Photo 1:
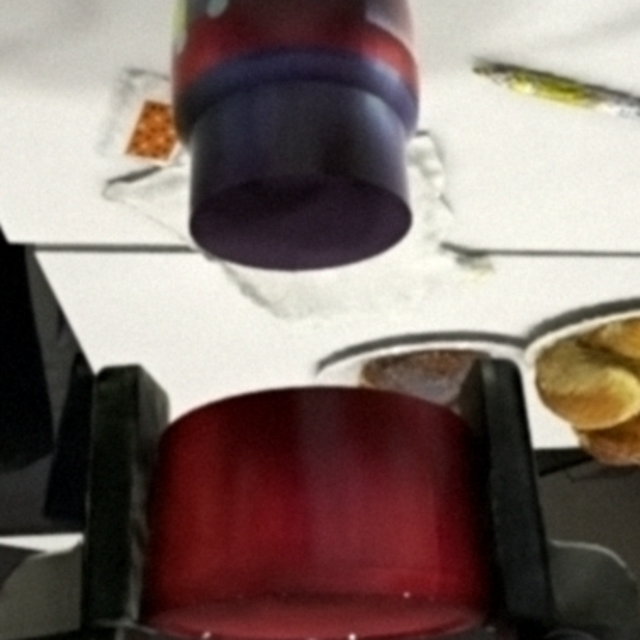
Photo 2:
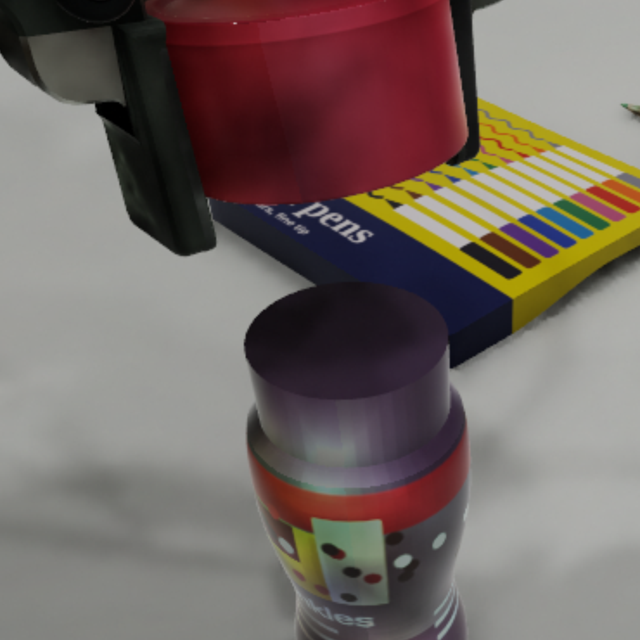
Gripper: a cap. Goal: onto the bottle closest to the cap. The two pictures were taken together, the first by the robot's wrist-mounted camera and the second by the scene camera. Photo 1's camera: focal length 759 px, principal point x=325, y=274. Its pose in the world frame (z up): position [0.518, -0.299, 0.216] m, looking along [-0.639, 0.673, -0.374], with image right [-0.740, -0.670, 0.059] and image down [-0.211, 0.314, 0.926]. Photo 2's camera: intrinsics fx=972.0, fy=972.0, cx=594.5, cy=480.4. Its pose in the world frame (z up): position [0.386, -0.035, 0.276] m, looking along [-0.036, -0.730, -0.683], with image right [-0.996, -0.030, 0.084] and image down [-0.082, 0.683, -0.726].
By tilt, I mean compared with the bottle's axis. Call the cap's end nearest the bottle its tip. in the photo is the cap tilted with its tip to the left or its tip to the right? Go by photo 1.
right
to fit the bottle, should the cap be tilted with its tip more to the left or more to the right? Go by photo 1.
left
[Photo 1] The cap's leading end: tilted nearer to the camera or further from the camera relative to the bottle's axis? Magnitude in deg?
Further, 10°
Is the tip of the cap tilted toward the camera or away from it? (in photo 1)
away
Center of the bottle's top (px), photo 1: x=301, y=230
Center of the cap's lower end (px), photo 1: x=316, y=447
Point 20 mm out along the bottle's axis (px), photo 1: x=307, y=332
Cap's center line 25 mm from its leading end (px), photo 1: x=316, y=609
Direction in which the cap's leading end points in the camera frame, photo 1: [-0.01, -0.84, 0.54]
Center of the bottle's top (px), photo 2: x=348, y=335
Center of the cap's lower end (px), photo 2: x=330, y=151
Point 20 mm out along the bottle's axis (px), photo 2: x=339, y=250
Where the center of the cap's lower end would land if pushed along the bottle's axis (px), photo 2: x=349, y=333
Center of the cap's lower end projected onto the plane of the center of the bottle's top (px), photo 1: x=304, y=229
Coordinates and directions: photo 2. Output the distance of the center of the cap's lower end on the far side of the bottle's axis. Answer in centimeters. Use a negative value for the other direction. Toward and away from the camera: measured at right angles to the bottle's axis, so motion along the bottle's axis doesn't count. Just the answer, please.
0.06
